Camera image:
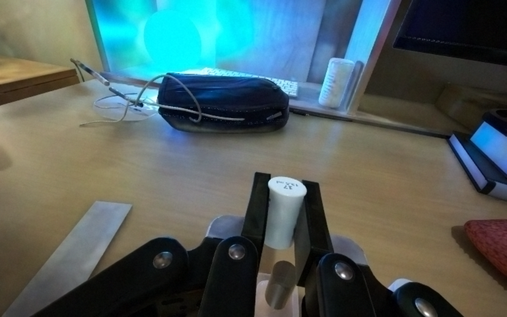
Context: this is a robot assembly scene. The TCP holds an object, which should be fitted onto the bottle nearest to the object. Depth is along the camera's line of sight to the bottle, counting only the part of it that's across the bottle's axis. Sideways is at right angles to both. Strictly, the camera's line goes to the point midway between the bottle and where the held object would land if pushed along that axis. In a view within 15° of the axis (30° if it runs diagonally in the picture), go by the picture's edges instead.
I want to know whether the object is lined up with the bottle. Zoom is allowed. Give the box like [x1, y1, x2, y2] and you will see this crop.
[180, 127, 370, 317]
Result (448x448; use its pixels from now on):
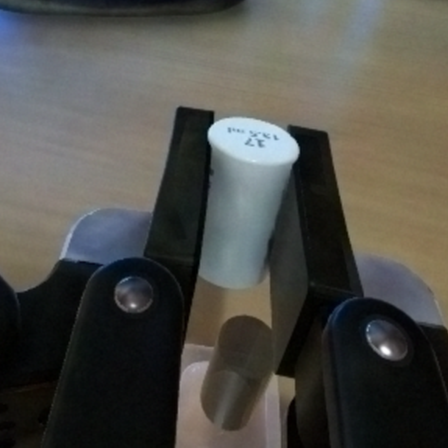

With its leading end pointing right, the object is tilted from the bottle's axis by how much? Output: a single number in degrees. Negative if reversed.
4

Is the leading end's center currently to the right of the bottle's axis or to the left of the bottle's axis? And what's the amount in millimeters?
9.6 mm left

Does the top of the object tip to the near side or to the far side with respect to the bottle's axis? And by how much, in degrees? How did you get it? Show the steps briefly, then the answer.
Leading end at (227, 256)
20 mm back along its center line: (246, 172)
If it were straight, that would be at (247, 188)
The difference has a component of 16.3 px to the far side
At about 3.86 px/mm, that's 16.3 / 3.86 = 4.2 mm
Its top leans asin(4.2 / 20) = 12° that way, so its leading end points to the near side
=> 12° to the far side

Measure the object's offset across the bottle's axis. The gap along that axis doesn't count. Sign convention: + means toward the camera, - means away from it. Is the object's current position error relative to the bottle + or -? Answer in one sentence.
The error is -.

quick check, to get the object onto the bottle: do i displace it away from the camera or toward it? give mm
toward the camera, 4.5 mm
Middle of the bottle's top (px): (248, 345)
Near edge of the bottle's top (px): (239, 375)
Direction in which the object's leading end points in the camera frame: [-0.14, 0.92, 0.36]
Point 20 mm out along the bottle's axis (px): (270, 289)
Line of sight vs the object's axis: 50°
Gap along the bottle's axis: 18.0 mm
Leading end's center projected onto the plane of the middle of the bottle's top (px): (212, 307)
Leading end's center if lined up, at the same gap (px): (268, 295)
